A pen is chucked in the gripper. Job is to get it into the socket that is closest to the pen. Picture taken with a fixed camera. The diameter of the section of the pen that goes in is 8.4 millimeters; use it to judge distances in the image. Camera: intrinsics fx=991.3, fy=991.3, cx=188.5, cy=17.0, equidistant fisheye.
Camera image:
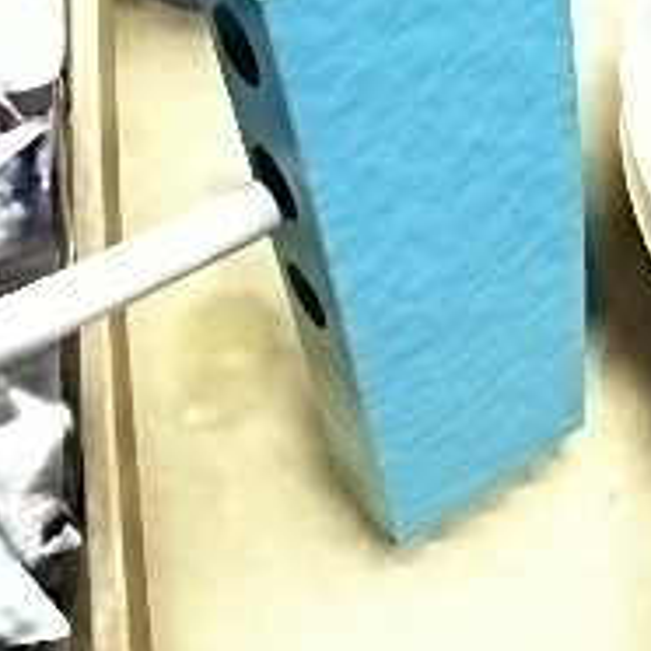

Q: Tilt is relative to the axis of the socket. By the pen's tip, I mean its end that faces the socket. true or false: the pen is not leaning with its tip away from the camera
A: false
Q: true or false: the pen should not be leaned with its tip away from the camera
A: true
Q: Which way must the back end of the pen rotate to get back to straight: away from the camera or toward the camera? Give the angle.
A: Away from the camera, 7°
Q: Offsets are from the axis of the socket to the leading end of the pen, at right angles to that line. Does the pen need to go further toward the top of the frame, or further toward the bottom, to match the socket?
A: Further toward the top
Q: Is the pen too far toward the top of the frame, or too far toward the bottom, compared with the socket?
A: Too far toward the bottom
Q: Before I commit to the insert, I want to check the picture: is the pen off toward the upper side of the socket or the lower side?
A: It's off toward the lower side in the picture.
